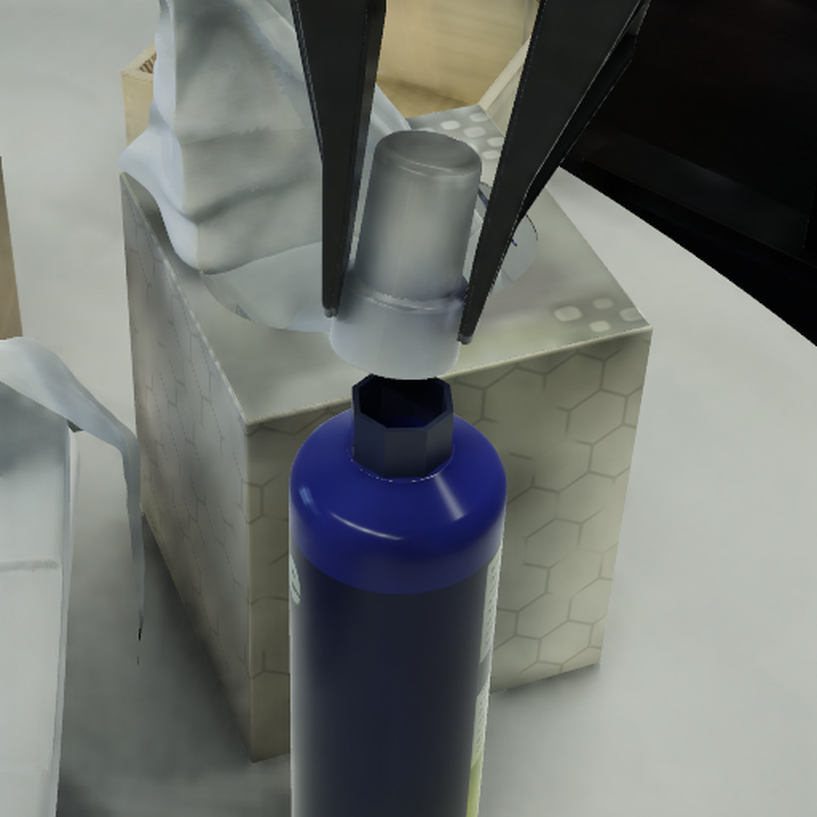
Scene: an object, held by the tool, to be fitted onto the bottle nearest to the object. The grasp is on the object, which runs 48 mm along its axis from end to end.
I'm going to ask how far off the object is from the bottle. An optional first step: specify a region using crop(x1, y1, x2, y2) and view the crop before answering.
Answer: crop(190, 20, 650, 480)
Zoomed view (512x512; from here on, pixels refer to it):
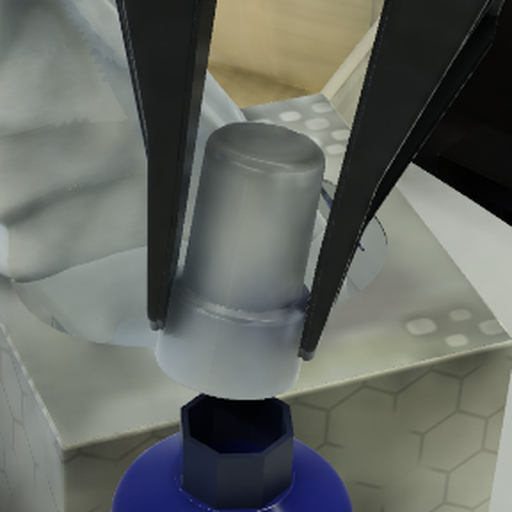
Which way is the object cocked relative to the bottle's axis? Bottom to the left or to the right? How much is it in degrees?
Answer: Left, 7°
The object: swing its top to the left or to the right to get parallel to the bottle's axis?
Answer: Left
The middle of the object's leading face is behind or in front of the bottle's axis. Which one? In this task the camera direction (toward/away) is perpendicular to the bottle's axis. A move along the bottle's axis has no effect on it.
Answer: Behind
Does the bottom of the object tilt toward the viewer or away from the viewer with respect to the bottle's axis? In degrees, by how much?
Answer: Toward, 11°
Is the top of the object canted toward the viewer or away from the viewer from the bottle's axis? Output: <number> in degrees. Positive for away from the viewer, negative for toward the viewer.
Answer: 11
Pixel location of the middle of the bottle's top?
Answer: [236, 421]
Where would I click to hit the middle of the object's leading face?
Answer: [226, 364]
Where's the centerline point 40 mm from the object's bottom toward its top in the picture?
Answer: [259, 179]
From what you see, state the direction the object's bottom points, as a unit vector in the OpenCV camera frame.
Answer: [-0.16, 0.86, 0.49]
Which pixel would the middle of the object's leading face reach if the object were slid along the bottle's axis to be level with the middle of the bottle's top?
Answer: [225, 405]
